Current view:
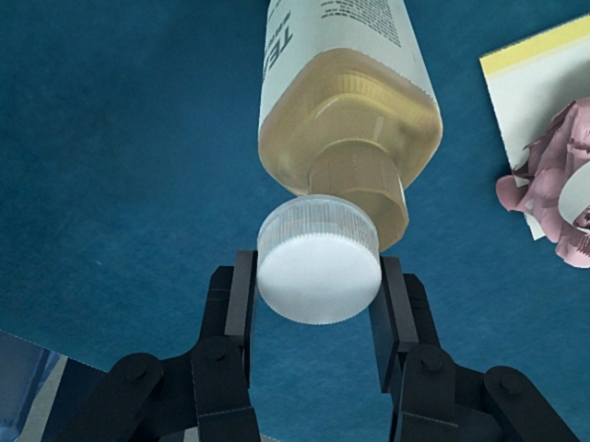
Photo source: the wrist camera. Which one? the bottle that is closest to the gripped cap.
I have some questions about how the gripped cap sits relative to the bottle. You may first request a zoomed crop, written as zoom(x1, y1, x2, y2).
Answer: zoom(120, 90, 450, 420)
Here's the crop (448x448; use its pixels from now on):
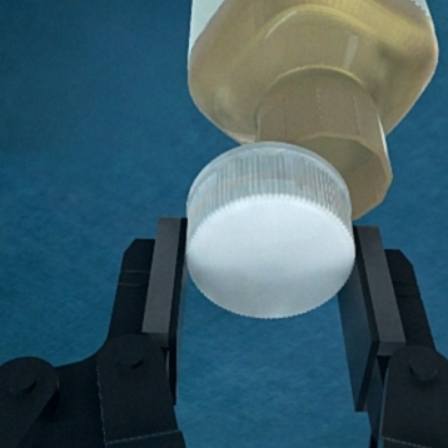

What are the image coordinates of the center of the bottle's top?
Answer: (323, 182)

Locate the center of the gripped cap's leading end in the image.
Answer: (268, 208)

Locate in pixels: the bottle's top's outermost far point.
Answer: (325, 226)

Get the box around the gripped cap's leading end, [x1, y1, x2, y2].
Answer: [186, 141, 349, 268]

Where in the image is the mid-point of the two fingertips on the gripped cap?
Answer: (266, 266)

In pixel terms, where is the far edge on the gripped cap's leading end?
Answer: (274, 268)

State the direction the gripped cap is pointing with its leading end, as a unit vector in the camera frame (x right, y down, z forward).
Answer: [0.01, -0.59, 0.80]

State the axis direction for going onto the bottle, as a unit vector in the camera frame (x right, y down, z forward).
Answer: [0.00, -0.71, 0.71]

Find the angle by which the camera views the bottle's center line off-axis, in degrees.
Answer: 46°

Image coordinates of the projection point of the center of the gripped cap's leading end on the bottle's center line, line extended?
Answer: (325, 201)

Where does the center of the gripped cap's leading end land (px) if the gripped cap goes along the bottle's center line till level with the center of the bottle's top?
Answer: (267, 189)

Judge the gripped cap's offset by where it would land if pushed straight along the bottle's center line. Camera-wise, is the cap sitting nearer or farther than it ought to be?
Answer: farther

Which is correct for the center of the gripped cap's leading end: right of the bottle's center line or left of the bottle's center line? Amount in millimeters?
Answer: left, 13.4 mm

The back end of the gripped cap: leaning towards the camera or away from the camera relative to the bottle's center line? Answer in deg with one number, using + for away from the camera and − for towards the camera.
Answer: -9
